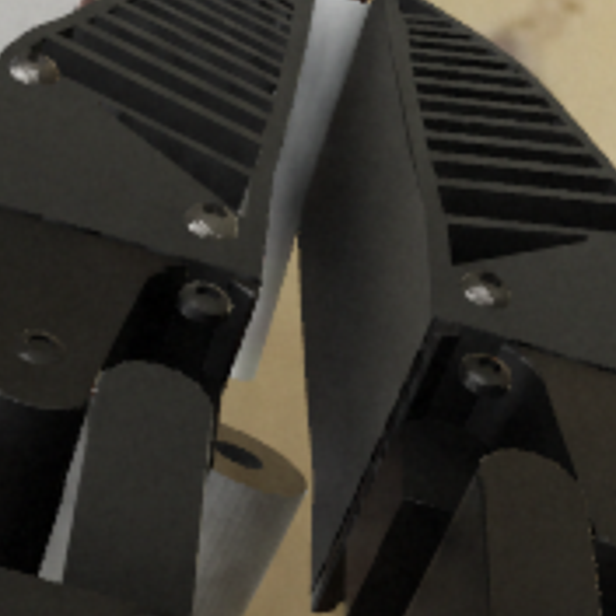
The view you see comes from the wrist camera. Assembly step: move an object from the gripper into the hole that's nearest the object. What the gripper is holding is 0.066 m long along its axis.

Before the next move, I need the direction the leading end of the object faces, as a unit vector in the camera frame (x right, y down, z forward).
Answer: [-0.26, 0.93, 0.24]
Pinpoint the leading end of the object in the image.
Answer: (233,372)
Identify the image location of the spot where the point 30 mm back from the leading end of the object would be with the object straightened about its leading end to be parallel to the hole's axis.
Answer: (360,109)
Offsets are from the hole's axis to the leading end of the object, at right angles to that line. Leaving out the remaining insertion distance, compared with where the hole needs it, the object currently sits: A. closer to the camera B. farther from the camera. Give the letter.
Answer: A
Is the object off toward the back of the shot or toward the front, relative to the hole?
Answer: Toward the front
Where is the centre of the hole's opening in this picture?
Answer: (238,455)
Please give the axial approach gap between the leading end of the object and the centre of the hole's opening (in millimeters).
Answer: 9.1 mm
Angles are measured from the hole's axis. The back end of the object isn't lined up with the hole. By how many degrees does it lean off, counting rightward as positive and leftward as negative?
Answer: -10°
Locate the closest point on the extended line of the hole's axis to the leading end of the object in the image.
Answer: (274,381)
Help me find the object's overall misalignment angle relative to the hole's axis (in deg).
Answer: 10 deg
